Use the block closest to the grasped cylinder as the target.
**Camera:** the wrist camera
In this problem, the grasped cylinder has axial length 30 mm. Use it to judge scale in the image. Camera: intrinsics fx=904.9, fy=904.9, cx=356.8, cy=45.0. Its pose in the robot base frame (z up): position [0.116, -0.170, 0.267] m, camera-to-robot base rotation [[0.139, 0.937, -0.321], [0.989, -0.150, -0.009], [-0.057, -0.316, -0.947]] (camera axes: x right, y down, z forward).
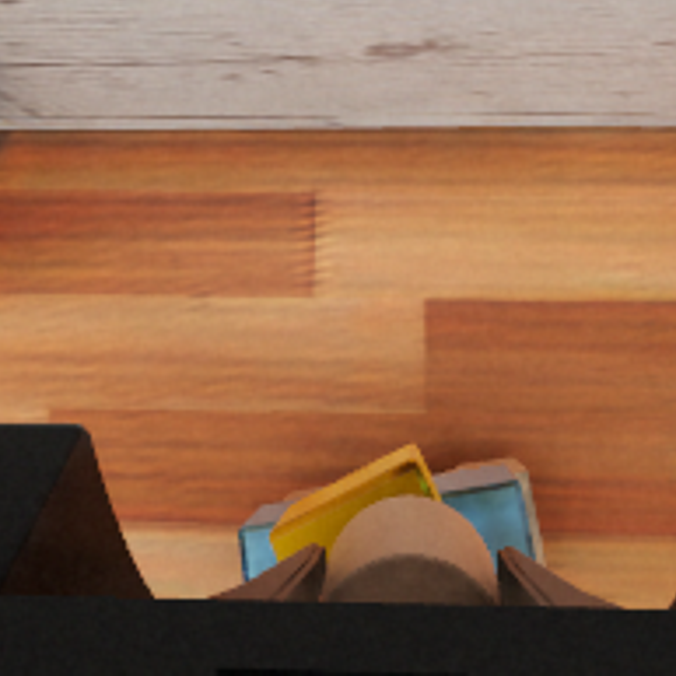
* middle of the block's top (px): [376, 579]
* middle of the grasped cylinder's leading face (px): [410, 586]
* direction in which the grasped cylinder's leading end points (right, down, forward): [0.06, 0.20, 0.98]

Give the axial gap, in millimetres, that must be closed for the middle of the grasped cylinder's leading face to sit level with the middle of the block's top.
Unclear from nearly end-on: probably 2 to 21 mm. A side view would help.
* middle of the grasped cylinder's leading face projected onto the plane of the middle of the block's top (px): [410, 580]
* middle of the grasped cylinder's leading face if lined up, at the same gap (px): [375, 585]

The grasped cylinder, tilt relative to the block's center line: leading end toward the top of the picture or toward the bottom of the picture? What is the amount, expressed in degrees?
up, 7°

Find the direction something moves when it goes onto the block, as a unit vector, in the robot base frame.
[0.00, 0.00, -1.00]

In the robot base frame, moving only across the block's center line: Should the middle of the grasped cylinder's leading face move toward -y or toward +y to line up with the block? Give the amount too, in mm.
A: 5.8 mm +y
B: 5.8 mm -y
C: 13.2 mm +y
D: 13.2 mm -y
B

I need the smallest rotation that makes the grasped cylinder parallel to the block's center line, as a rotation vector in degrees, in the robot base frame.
[-1, -7, 0]

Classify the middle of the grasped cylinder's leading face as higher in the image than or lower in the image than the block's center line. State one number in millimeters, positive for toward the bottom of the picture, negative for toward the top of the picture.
0.1

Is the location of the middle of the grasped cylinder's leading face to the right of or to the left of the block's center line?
right

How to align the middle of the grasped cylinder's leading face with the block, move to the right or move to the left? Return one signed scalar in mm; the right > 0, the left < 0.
-5.9
